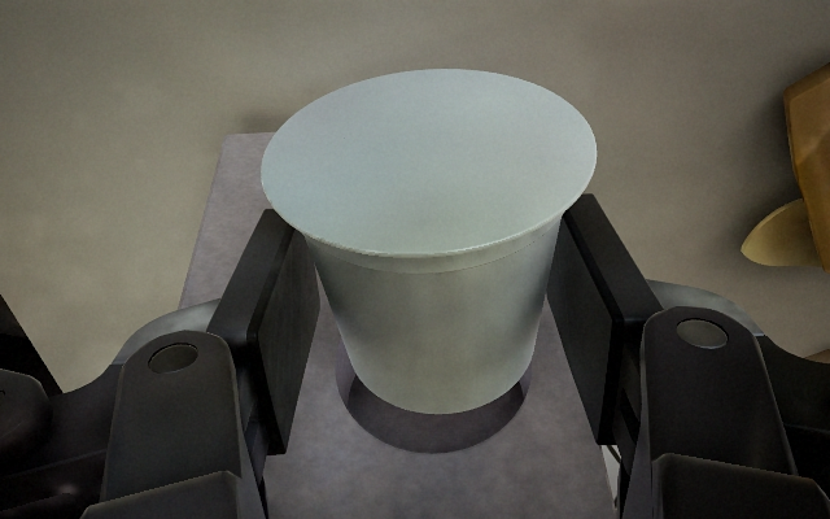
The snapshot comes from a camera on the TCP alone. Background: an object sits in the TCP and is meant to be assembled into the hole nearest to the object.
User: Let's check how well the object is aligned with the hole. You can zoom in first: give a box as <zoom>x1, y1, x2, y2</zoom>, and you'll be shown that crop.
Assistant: <zoom>240, 40, 710, 510</zoom>
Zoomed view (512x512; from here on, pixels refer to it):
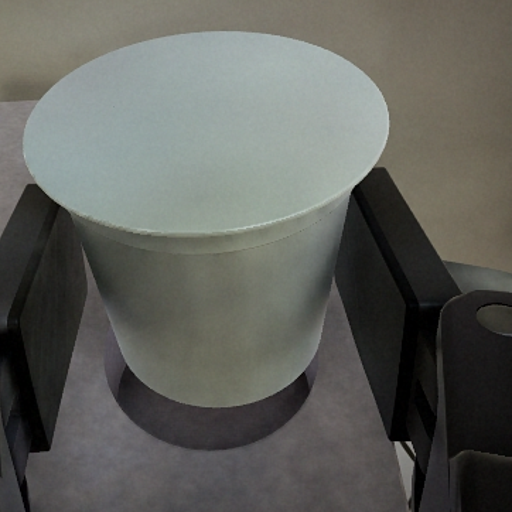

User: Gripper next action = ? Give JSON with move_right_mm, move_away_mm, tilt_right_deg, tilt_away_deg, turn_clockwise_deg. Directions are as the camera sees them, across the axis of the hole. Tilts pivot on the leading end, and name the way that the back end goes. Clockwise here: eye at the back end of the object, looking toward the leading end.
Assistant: {"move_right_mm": -1.8, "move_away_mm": -0.1, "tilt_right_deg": 1, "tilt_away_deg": -8, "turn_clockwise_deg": 0}

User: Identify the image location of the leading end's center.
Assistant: (218, 321)

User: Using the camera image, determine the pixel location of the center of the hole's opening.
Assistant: (210, 346)

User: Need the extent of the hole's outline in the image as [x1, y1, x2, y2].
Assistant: [103, 262, 318, 450]

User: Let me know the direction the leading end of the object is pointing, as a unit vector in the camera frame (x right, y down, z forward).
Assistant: [0.08, 0.74, 0.67]

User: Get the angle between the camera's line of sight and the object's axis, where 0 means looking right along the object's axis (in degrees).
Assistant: 41

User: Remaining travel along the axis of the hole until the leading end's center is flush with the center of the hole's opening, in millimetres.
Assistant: 9 mm

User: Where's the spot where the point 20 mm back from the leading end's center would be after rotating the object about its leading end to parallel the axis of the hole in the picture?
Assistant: (216, 254)

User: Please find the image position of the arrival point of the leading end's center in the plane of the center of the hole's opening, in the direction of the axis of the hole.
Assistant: (219, 345)
